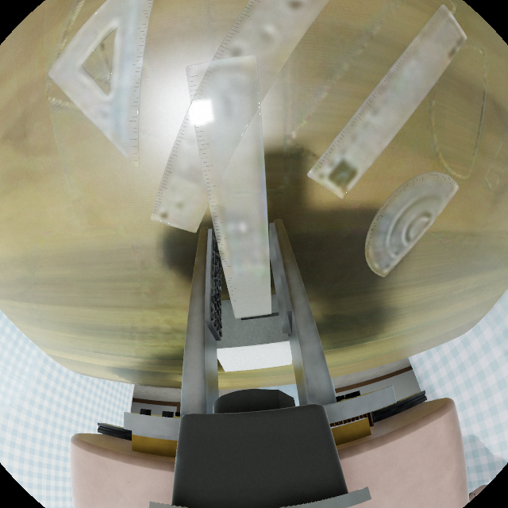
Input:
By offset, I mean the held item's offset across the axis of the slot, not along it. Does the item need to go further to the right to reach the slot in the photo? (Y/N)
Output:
Y
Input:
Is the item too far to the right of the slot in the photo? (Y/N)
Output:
N
